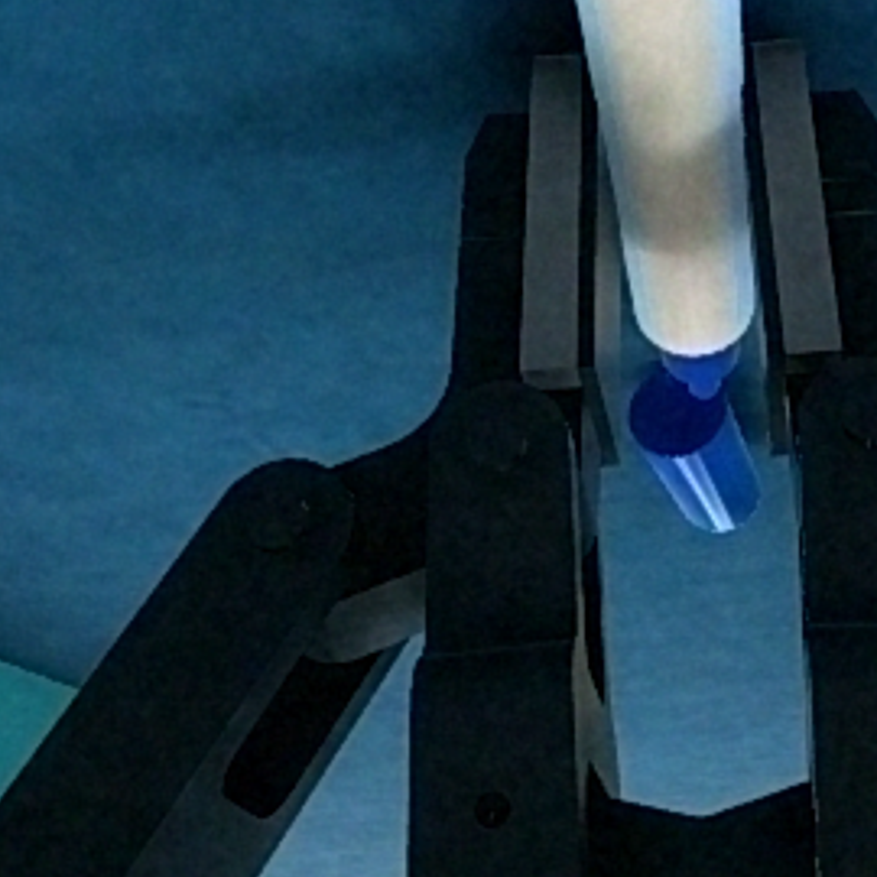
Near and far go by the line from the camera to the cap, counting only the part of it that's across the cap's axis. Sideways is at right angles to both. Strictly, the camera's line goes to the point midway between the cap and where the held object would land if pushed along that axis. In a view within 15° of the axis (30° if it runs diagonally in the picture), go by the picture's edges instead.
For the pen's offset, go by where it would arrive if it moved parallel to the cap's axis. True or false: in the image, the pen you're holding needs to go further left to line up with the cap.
True

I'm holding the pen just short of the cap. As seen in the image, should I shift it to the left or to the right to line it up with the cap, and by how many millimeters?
To the left, 4.9 mm

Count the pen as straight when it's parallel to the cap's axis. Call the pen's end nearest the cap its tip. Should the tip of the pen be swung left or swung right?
It should be swung right.

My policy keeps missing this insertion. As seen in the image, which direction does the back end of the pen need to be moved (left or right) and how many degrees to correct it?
Left, 8 degrees

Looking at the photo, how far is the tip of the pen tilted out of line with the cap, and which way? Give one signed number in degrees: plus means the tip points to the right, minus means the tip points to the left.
-8°
